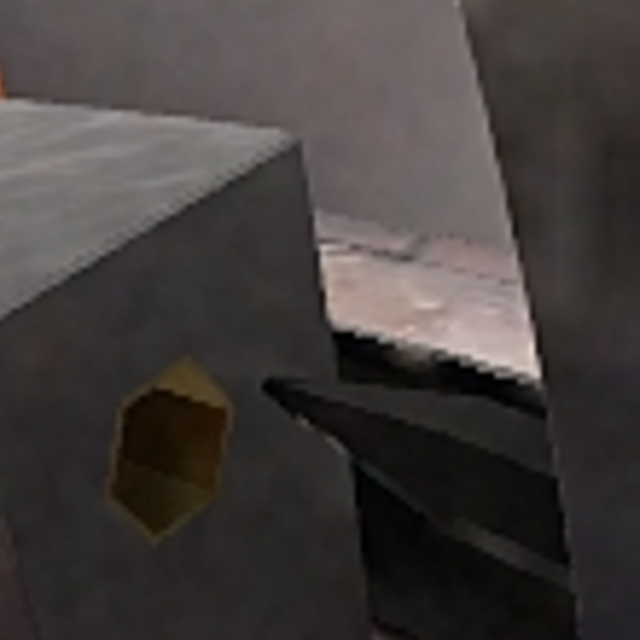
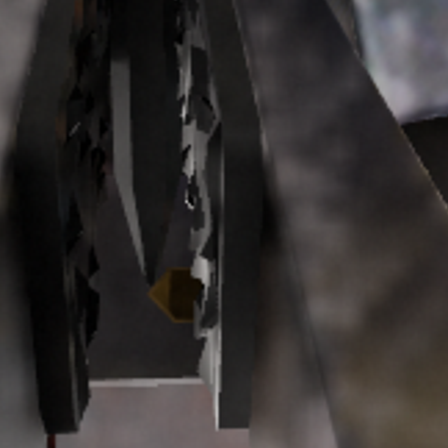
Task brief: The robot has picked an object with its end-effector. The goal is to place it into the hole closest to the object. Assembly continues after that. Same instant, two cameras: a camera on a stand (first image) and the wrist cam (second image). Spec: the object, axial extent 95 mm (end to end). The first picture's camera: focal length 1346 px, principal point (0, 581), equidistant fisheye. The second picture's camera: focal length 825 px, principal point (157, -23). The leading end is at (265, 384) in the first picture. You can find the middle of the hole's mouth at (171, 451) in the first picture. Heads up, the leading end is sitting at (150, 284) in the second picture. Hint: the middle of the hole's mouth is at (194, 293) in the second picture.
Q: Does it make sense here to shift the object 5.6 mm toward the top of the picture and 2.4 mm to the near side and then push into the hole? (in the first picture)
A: Not yet. That move goes the wrong way. Tilt the object's tail end 4° toward the top of the picture and 6° to the near side, pivoting on its leading end. Shift the object 5.6 mm toward the bottom of the picture and 2.4 mm to the near side. Then guide it straight in.
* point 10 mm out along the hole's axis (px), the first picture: (299, 499)
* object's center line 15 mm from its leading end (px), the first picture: (482, 473)
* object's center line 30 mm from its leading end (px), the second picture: (145, 36)
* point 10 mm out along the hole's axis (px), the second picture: (196, 221)
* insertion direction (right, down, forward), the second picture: [-0.02, 0.96, 0.28]
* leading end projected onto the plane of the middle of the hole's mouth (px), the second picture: (150, 308)
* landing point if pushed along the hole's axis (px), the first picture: (224, 371)

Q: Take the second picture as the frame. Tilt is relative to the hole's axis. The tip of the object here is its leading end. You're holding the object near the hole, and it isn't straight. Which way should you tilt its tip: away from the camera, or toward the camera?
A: away

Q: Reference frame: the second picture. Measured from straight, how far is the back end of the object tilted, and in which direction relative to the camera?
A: 6°, away from the camera
